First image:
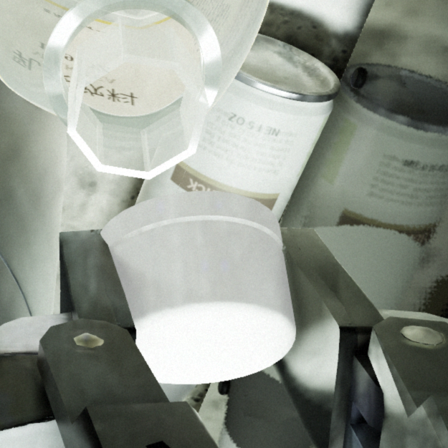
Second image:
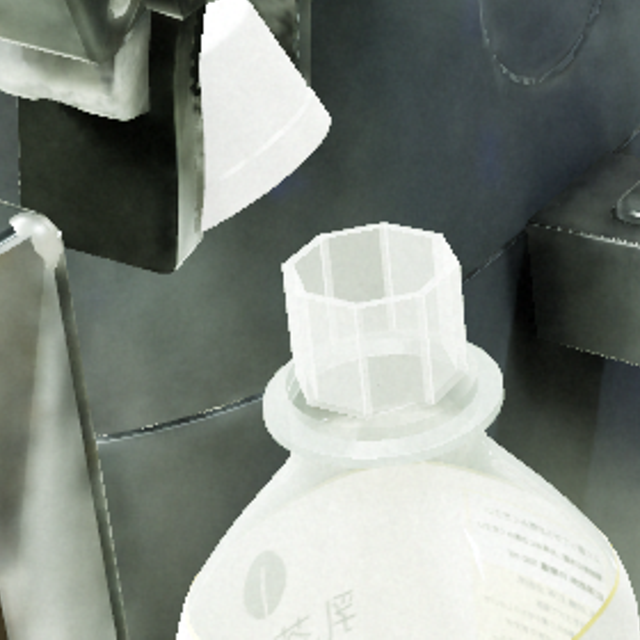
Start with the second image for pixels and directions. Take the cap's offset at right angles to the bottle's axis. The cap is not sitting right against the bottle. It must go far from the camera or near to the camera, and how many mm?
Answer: Far from the camera, by 0.9 mm.
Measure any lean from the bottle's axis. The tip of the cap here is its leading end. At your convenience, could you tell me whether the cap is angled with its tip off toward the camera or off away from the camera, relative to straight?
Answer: Toward
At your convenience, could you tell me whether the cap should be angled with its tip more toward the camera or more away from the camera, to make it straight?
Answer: Away
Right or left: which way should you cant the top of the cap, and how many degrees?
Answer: Right, 26 degrees
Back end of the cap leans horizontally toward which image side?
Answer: Left
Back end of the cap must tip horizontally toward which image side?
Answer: Right
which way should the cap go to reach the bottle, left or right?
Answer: right
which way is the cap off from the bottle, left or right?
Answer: left
